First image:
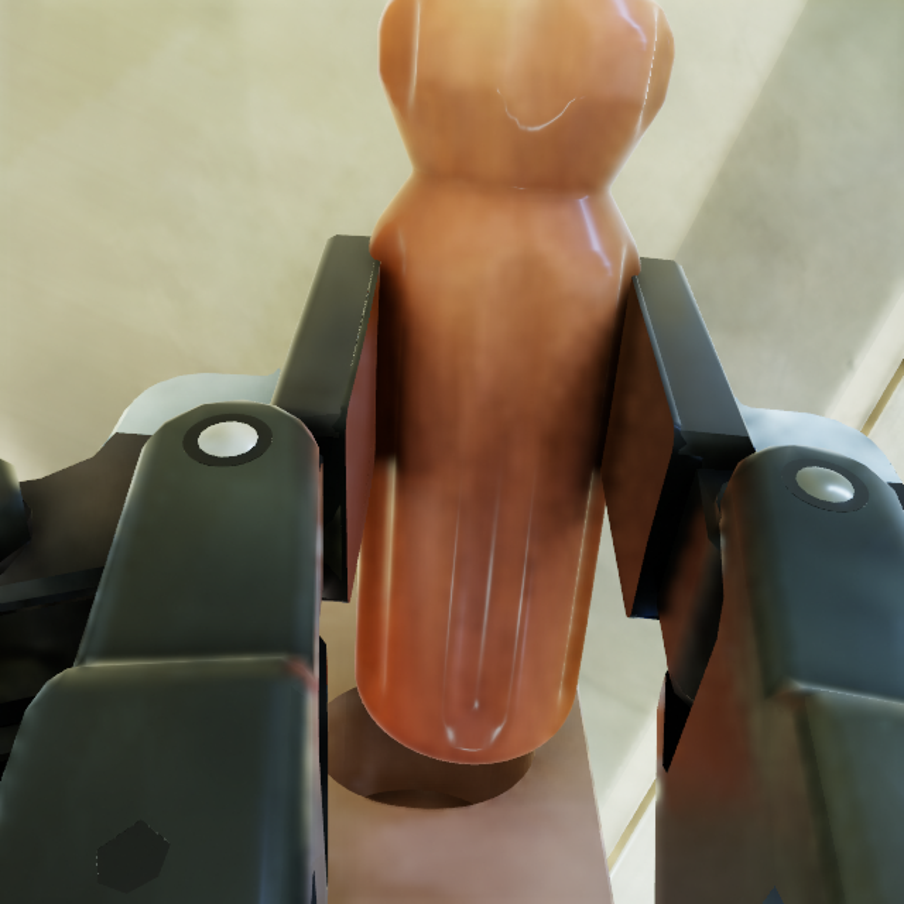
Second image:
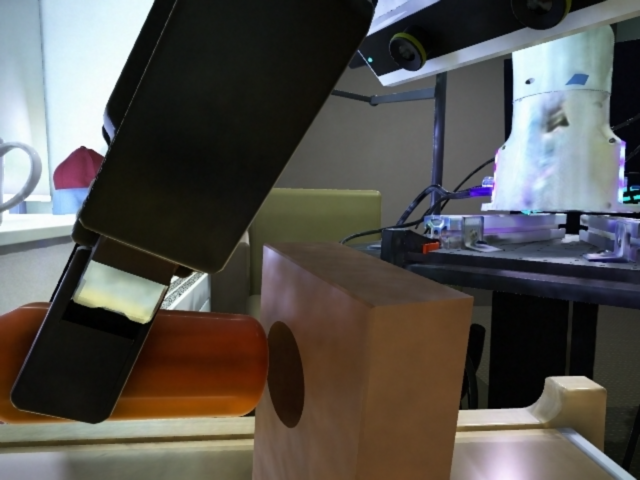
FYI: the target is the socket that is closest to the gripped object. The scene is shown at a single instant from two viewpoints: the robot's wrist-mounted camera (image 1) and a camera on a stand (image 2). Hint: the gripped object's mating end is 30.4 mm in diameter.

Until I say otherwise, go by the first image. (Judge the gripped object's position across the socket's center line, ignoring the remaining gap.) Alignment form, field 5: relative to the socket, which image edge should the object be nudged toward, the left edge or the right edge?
Left edge

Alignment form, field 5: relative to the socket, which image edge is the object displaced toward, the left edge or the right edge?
Right edge

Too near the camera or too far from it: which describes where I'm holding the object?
Too near the camera.

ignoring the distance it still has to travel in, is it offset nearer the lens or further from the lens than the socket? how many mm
nearer the lens, 1.8 mm

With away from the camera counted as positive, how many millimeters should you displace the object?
1.8 mm

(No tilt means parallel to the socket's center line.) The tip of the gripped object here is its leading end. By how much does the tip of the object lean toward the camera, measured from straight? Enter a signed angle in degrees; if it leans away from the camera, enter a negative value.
-9.4°

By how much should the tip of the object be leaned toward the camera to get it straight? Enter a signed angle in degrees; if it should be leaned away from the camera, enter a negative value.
9.4°
